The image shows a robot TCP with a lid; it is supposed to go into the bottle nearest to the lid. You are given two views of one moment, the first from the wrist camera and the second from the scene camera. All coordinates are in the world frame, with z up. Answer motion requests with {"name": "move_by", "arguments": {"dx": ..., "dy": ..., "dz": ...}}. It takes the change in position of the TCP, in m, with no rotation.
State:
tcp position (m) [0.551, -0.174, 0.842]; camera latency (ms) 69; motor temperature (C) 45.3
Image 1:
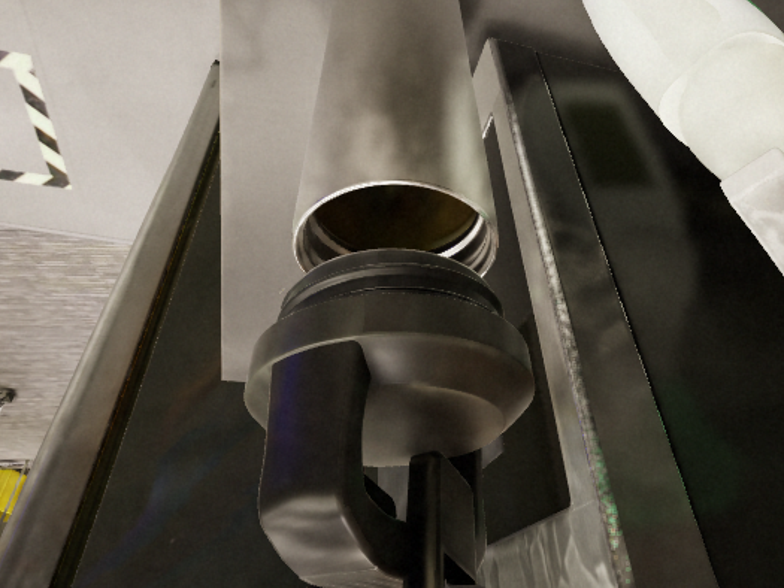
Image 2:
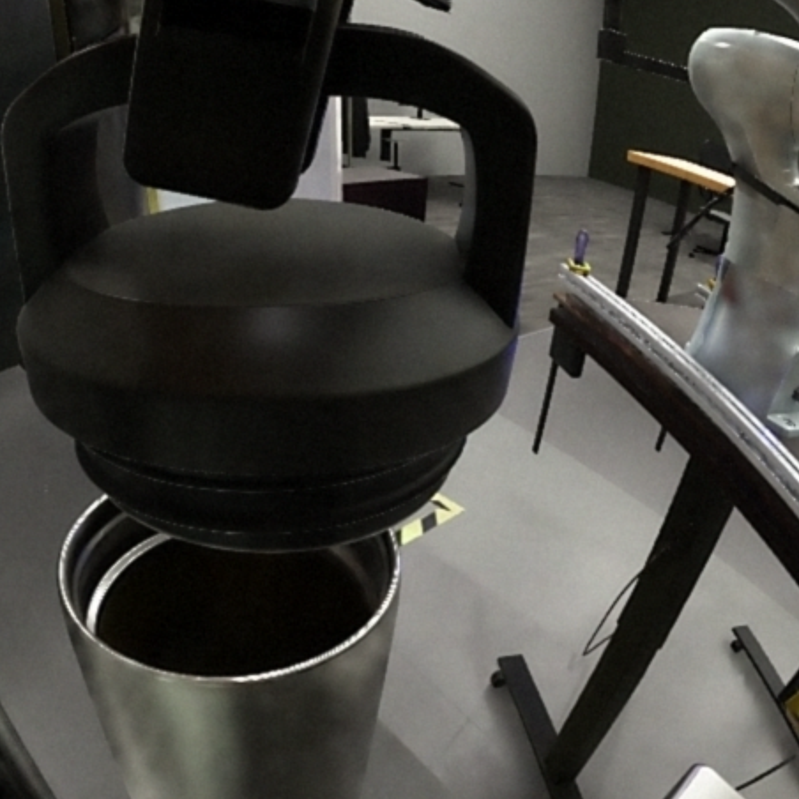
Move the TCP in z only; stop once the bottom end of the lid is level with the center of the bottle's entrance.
{"name": "move_by", "arguments": {"dx": 0.000, "dy": 0.000, "dz": -0.030}}
